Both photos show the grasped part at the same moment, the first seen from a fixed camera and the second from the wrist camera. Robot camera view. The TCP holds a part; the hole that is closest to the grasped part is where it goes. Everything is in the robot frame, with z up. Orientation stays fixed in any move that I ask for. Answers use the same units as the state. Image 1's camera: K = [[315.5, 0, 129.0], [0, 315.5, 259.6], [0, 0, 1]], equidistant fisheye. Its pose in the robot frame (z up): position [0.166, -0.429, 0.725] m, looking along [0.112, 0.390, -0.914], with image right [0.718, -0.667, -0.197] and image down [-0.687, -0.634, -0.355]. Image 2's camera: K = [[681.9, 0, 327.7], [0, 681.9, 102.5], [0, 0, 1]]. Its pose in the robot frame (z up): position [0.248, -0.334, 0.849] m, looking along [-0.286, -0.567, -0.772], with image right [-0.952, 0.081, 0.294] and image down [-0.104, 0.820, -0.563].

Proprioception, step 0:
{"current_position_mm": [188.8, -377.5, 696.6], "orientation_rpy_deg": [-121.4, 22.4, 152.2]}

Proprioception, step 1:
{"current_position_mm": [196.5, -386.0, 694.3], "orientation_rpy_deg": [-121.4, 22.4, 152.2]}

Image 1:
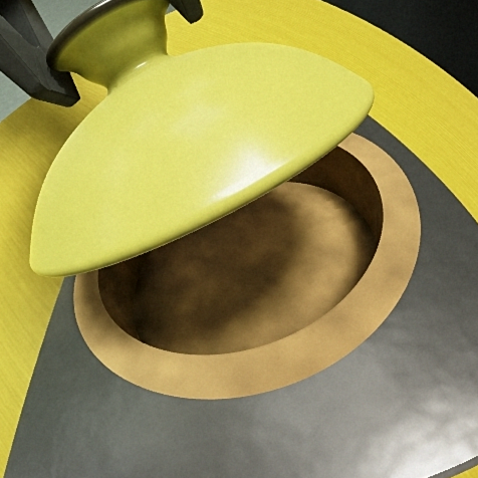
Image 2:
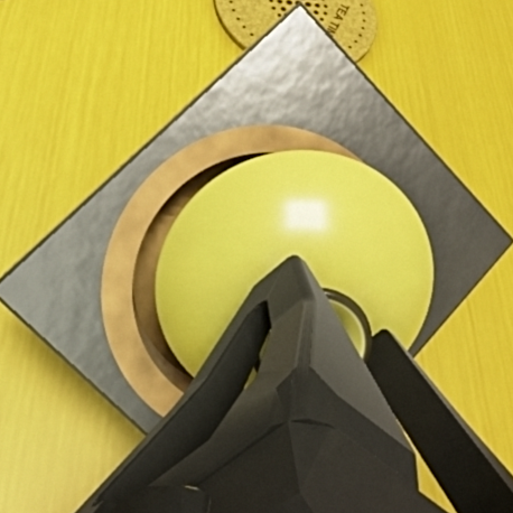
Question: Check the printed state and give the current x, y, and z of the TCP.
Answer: [196.5, -386.0, 694.3]
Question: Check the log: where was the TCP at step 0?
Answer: [188.8, -377.5, 696.6]
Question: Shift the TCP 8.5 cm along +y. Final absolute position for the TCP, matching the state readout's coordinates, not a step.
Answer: [196.5, -301.0, 694.3]
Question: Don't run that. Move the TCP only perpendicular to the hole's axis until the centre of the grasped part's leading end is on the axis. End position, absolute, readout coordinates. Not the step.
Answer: [201.1, -382.8, 692.2]
